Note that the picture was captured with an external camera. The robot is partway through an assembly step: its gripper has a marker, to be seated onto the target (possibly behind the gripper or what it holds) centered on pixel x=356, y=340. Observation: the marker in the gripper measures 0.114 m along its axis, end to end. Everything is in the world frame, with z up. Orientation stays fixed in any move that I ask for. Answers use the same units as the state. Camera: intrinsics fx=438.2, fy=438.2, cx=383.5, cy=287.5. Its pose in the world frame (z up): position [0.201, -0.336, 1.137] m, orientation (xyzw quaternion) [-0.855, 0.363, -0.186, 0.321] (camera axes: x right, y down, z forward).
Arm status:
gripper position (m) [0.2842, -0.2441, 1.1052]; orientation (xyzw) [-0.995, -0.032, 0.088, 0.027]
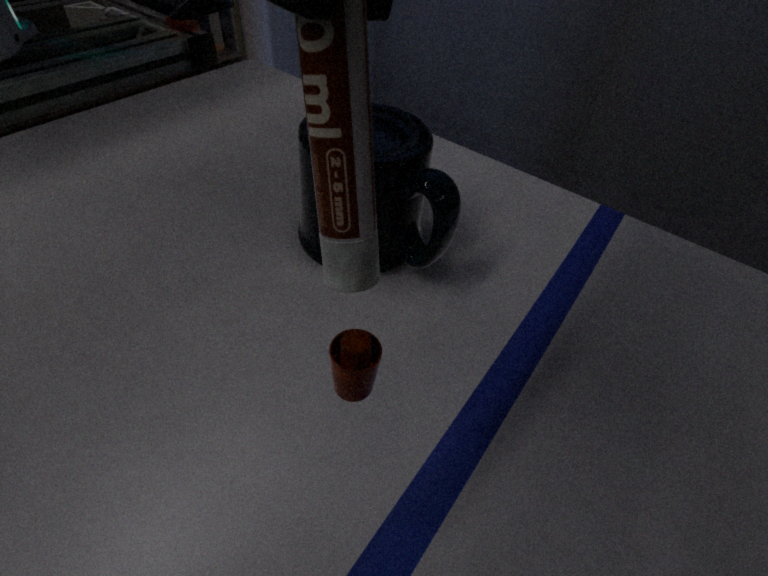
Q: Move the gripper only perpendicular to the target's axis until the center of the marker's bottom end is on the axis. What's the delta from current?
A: [-0.0054, -0.0082, 0.0000]
